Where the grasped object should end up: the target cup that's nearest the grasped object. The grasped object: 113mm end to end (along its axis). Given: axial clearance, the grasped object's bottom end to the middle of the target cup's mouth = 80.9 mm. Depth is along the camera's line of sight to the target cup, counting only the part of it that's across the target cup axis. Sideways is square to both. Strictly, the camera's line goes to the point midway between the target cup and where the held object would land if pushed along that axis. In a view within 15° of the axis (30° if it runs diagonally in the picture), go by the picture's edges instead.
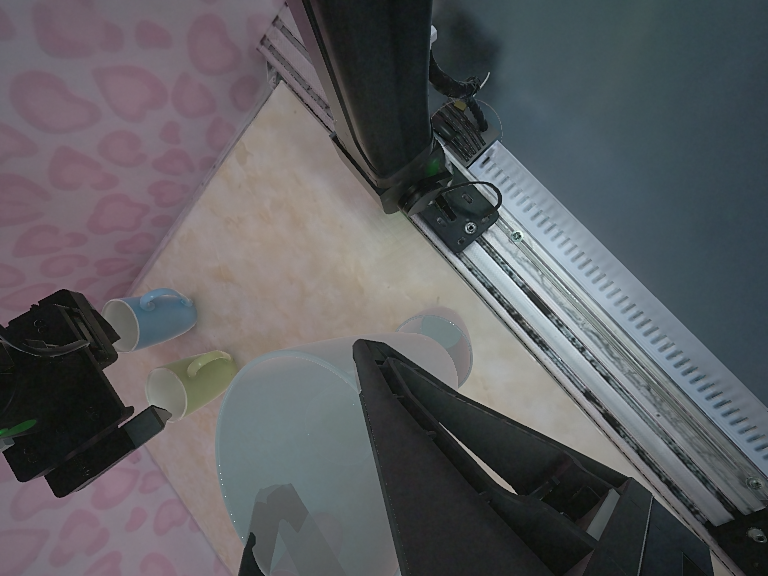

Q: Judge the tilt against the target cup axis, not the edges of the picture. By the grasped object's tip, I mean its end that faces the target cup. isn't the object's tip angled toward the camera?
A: no
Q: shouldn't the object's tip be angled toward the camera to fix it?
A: yes
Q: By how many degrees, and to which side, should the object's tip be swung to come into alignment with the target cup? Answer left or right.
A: 10 degrees, left
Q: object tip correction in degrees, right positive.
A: -10
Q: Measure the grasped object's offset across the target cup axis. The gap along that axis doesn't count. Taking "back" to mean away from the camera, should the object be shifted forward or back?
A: back
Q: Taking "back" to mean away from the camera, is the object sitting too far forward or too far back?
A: too far forward
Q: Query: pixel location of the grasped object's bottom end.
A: x=414, y=375
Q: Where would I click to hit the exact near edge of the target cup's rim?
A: x=445, y=320
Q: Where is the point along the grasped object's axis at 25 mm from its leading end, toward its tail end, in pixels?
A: x=400, y=387
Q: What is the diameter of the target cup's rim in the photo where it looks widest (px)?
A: 82
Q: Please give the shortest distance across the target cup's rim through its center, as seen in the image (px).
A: 74
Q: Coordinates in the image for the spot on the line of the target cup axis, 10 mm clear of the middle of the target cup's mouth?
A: x=427, y=359
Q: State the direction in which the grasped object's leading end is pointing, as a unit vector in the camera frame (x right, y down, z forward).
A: [0.43, 0.00, 0.90]
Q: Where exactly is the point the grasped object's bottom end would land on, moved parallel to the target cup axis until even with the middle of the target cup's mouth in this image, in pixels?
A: x=431, y=341
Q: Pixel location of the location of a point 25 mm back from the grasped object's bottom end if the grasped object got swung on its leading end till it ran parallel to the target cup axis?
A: x=406, y=392
